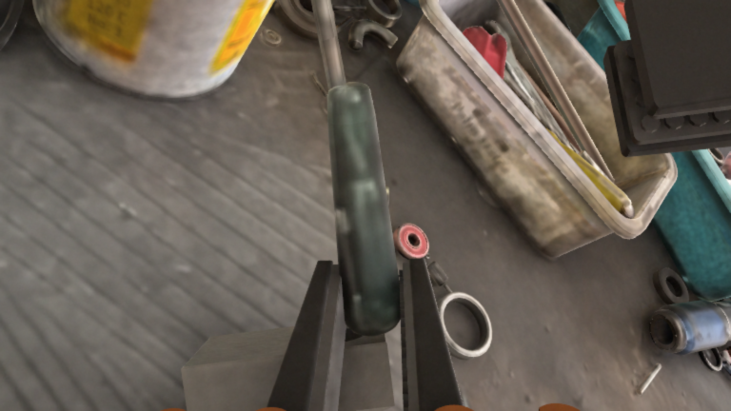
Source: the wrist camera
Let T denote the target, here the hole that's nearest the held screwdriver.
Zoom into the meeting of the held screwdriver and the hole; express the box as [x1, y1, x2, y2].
[220, 120, 500, 400]
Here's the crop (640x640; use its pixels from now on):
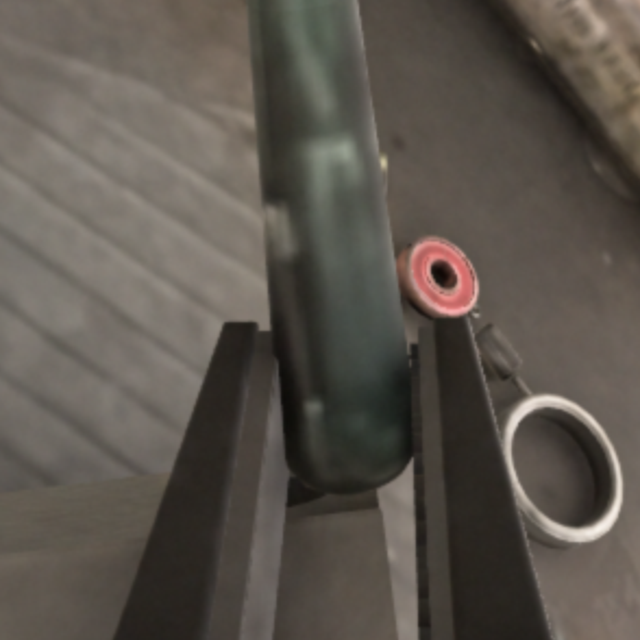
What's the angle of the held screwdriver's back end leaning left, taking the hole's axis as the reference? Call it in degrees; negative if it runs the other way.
1
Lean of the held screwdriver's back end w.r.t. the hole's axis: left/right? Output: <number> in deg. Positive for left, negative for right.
1
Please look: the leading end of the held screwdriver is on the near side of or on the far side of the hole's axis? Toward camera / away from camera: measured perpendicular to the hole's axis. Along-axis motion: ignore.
near side
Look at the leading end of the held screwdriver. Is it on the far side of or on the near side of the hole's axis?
near side
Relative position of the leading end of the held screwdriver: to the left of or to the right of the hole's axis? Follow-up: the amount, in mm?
right, 14.1 mm
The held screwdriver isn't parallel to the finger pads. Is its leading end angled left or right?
right
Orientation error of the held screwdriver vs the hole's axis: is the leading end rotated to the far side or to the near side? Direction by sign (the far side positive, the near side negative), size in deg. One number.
20
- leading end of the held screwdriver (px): (355, 486)
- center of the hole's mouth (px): (249, 497)
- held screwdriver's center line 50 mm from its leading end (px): (306, 128)
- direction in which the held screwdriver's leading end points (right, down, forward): [0.12, 0.91, 0.40]
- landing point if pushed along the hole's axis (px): (357, 498)
